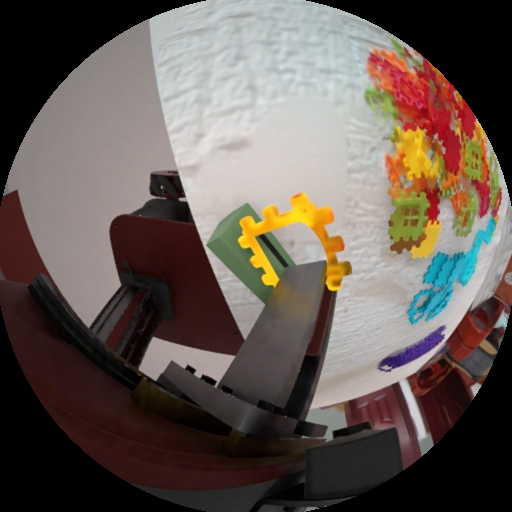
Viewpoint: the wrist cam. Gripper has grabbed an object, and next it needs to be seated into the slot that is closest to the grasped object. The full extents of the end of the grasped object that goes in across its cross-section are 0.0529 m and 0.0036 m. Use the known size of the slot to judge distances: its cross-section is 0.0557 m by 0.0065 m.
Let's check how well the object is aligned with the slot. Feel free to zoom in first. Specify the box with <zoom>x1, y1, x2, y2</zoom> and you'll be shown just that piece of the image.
<zoom>50, 130, 340, 420</zoom>
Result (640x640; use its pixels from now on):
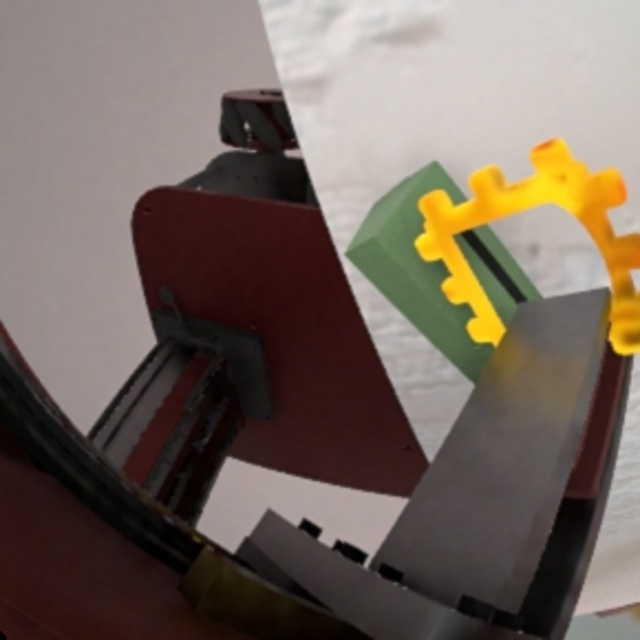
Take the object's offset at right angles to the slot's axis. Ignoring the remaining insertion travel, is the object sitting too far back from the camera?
No.
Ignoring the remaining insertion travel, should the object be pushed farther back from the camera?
Yes.
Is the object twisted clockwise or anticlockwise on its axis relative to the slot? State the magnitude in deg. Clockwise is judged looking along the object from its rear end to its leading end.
9 deg clockwise
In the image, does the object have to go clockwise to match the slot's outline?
No.
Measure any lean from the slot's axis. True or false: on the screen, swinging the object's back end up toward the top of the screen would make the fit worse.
False
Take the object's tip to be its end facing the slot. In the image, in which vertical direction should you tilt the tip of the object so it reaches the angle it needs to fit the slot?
Down
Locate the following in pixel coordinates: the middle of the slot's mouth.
(490, 262)
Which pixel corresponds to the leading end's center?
(447, 292)
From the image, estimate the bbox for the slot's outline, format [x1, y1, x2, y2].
[441, 199, 531, 315]
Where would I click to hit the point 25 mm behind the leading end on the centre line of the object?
(526, 274)
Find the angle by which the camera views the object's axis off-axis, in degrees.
49
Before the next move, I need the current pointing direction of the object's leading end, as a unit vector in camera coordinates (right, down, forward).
[-0.75, 0.19, 0.64]
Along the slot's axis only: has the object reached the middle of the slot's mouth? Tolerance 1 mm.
no
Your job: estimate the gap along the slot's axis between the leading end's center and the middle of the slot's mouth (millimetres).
8.7
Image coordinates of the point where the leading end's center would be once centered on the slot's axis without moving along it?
(510, 254)
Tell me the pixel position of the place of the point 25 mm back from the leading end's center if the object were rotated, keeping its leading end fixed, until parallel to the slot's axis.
(524, 265)
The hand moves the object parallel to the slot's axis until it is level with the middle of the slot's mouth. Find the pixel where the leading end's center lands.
(425, 300)
